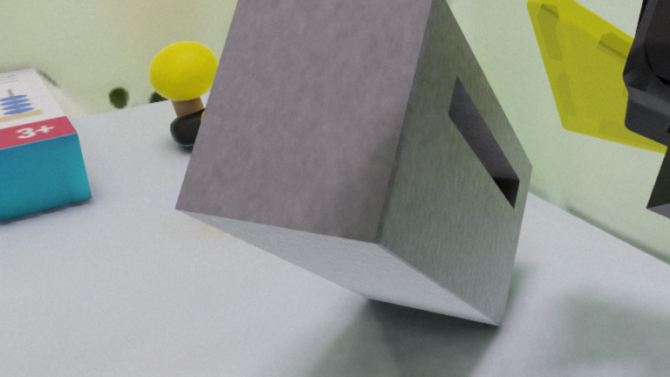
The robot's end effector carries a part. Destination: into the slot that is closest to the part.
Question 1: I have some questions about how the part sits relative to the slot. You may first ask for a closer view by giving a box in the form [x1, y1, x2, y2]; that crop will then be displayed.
[310, 0, 670, 360]
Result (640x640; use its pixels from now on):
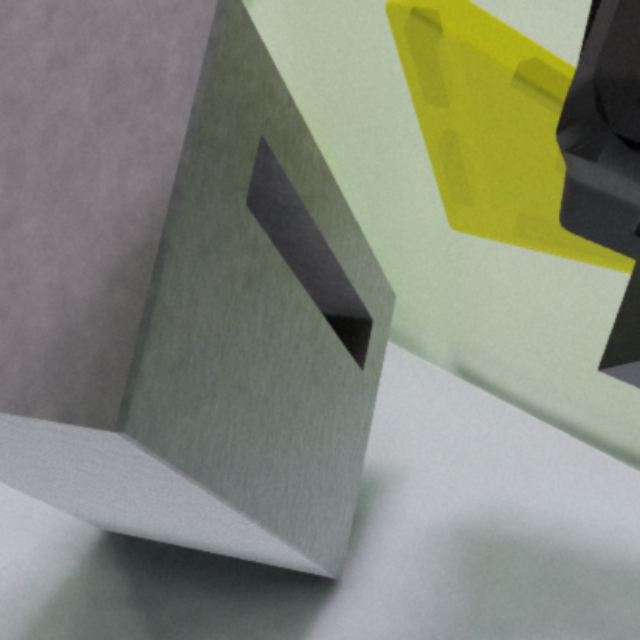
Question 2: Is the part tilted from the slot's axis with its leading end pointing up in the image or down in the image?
up
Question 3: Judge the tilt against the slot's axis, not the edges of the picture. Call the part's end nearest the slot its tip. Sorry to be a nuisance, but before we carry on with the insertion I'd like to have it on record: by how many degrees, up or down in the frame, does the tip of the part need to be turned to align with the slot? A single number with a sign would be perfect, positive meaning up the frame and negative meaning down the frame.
-9°
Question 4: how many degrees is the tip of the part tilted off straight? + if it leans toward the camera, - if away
-3°
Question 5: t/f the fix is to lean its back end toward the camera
false
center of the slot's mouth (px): x=320, y=272
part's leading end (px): x=427, y=119
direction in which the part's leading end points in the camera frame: [-0.84, -0.28, 0.47]
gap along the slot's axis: 13.1 mm
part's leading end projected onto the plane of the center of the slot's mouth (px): x=337, y=115
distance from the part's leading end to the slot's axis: 23.2 mm
